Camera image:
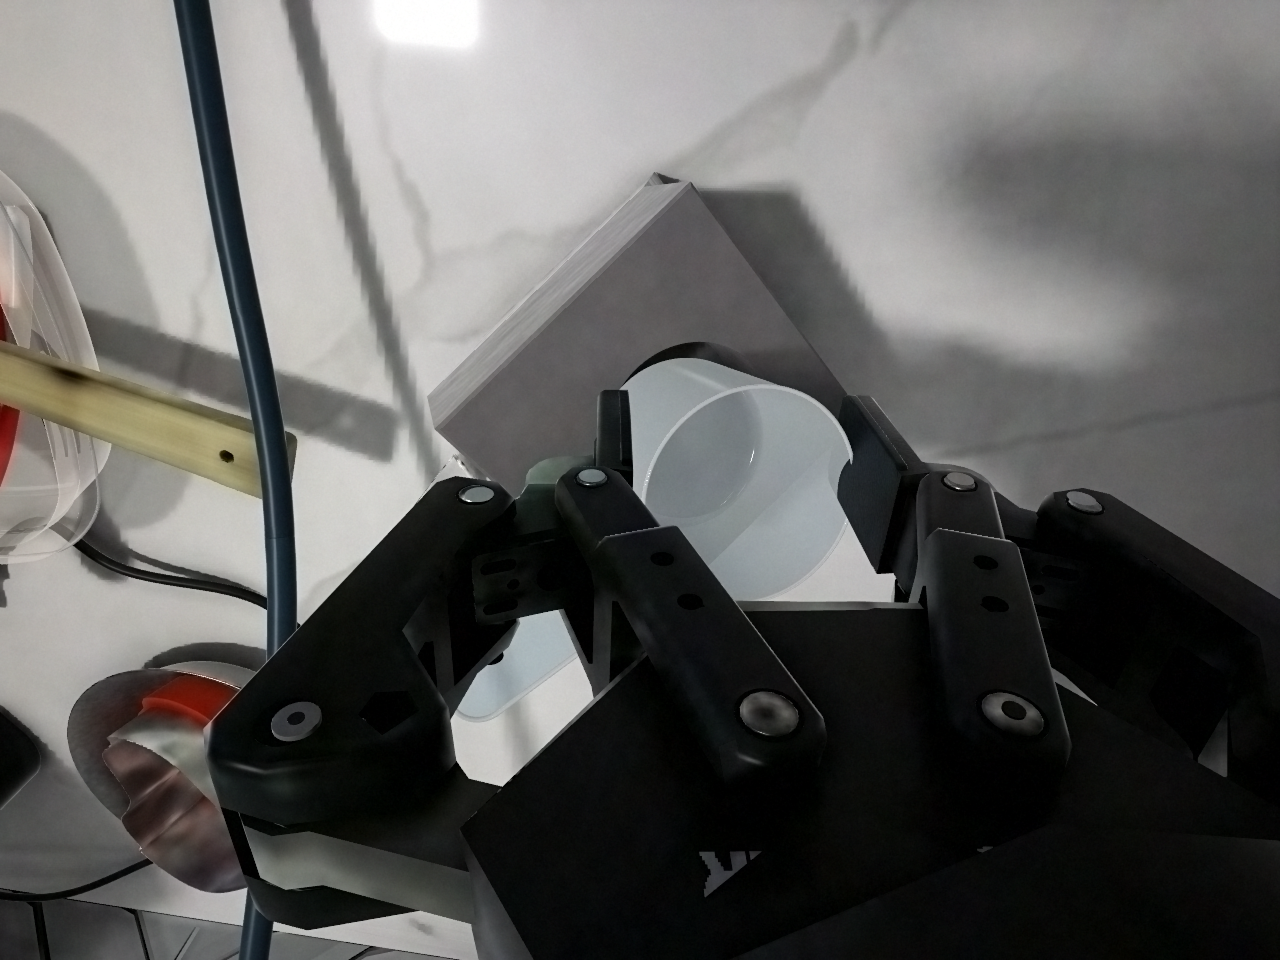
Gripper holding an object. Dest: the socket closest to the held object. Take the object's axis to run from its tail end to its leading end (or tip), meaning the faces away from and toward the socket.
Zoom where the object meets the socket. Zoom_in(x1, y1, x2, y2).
zoom_in(460, 310, 840, 690)
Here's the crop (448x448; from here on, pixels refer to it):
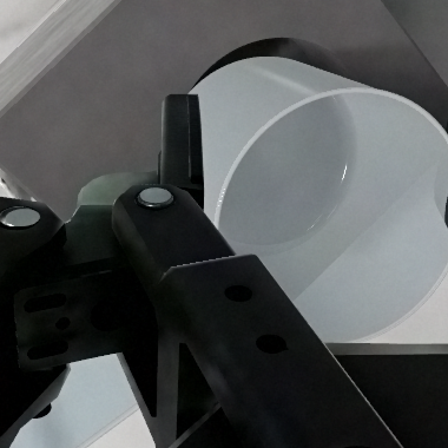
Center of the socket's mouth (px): x=275, y=144
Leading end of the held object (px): x=257, y=157
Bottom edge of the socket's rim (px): x=273, y=244
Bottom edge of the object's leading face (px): x=257, y=251
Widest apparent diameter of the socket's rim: 215 px
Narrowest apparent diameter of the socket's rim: 191 px
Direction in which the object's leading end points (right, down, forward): [-0.27, -0.29, 0.92]
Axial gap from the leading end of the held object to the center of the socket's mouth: 1.4 mm
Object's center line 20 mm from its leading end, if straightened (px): x=291, y=183
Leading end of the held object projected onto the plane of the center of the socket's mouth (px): x=255, y=155
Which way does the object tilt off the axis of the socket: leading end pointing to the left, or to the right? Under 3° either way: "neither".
neither
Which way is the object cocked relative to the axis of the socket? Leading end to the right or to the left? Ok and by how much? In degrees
Right, 1.4°
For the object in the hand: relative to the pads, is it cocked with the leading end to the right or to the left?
Left
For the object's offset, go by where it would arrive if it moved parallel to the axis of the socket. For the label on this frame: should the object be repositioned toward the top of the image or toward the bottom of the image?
Top
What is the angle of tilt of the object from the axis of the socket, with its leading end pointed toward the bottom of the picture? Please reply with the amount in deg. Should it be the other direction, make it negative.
1.5
